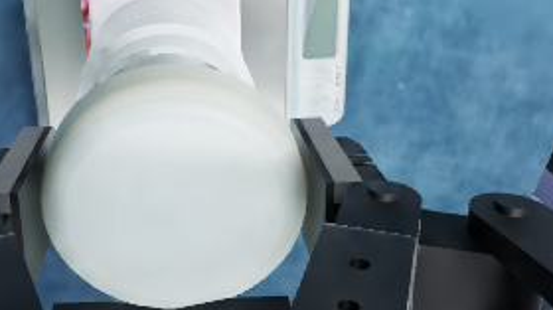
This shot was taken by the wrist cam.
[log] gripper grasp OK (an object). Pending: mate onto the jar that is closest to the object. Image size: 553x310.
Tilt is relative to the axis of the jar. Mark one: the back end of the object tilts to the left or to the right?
left
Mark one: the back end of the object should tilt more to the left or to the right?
right
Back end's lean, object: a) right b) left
b
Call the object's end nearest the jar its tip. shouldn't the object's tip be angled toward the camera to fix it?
no
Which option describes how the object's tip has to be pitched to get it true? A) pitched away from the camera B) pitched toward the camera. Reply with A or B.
A
